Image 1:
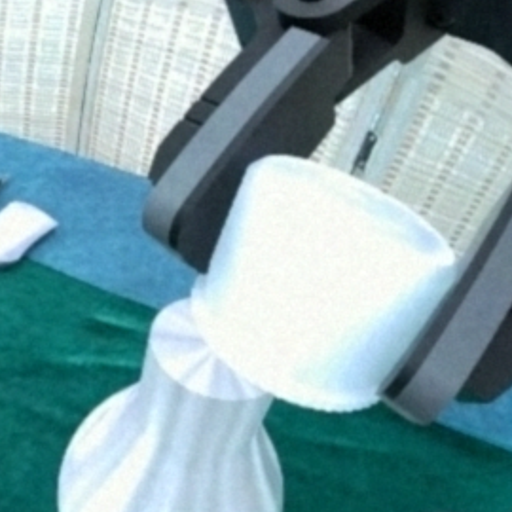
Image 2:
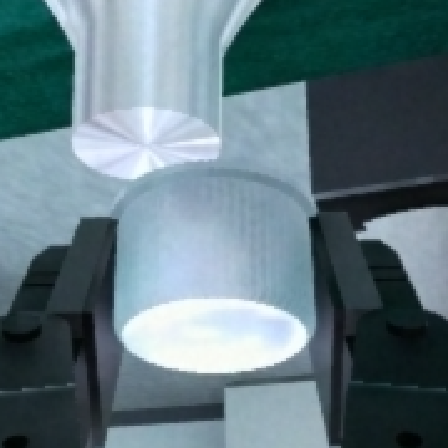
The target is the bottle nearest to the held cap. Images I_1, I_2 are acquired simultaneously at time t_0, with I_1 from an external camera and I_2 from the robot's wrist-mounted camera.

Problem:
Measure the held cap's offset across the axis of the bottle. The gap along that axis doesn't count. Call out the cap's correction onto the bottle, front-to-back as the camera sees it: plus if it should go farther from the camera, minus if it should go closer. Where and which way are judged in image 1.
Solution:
+3.9 mm

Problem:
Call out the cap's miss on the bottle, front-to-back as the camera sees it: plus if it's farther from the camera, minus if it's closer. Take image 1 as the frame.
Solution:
-3.9 mm

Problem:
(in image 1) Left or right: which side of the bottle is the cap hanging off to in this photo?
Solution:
right

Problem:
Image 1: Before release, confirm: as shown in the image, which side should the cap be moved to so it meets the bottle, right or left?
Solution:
Left

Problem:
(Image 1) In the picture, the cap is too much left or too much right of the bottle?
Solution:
Too much right

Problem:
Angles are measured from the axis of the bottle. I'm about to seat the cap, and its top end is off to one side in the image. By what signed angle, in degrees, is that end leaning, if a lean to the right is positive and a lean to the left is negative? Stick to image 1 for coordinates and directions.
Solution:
2°

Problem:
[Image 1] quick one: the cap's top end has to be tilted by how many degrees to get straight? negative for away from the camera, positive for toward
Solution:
+7°
